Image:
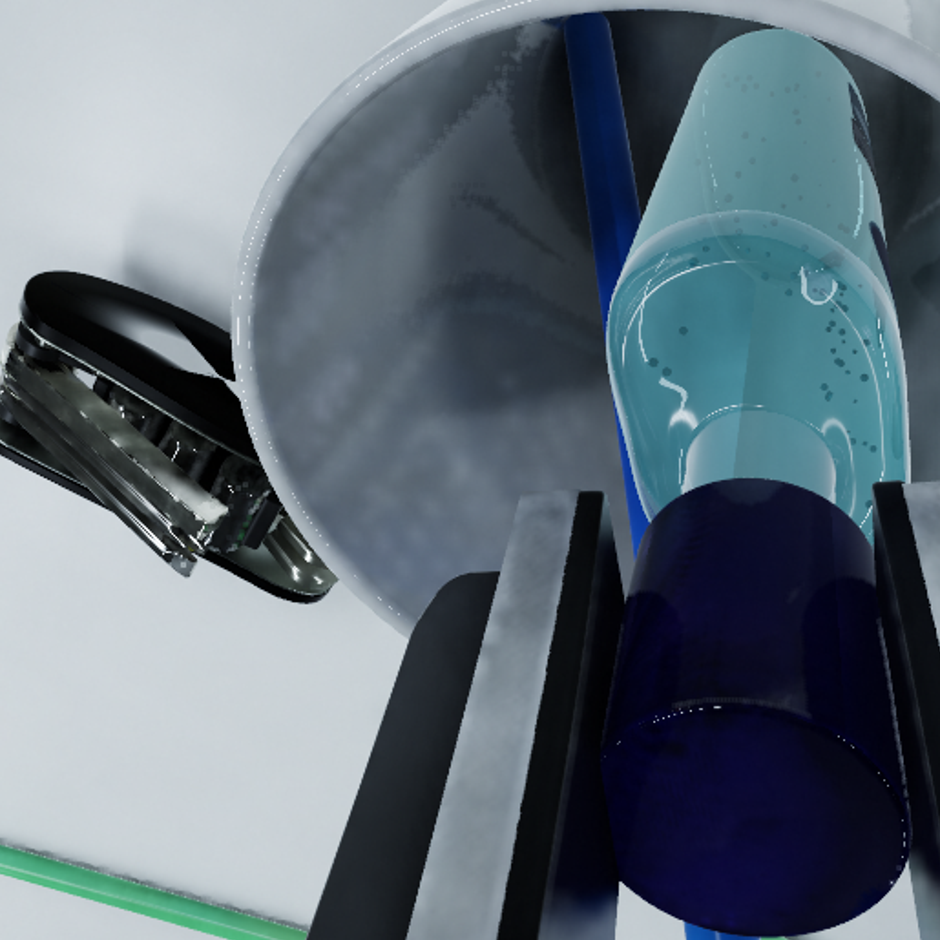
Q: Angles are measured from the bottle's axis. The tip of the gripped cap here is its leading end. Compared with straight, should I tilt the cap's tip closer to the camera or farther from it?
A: Closer to the camera.

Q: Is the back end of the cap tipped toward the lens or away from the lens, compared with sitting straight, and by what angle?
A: Toward the lens, 4.2°

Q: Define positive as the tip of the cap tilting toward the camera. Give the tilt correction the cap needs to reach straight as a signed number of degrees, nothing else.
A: 4.2

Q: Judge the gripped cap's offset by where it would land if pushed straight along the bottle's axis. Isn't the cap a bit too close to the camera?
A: No
